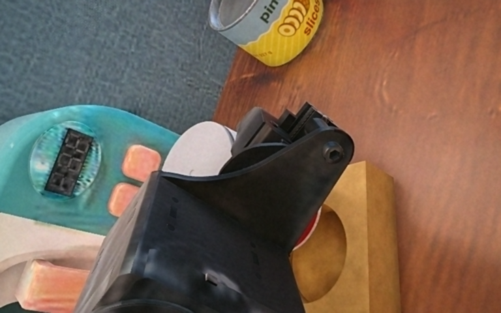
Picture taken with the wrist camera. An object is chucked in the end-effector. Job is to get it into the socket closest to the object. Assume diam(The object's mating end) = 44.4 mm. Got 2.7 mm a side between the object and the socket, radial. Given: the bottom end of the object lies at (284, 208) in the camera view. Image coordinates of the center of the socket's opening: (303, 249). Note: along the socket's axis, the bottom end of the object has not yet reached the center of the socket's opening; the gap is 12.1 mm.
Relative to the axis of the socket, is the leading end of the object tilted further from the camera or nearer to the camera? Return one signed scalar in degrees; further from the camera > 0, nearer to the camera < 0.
5
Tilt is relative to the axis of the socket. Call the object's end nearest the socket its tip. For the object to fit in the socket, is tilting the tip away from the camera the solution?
No
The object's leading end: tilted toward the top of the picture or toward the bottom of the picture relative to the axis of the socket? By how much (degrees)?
1° up
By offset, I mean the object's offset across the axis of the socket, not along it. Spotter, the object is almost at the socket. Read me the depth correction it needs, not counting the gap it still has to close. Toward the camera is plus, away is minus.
+8.9 mm
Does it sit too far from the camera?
Yes.
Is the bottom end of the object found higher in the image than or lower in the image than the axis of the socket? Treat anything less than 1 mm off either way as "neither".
Higher
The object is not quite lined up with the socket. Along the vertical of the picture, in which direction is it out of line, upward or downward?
Upward
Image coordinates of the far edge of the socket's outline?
(270, 236)
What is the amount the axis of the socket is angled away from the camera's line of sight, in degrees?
41
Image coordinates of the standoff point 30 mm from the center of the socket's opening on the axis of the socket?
(260, 236)
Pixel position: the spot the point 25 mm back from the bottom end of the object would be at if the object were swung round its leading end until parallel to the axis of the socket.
(248, 194)
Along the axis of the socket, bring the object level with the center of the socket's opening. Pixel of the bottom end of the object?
(300, 214)
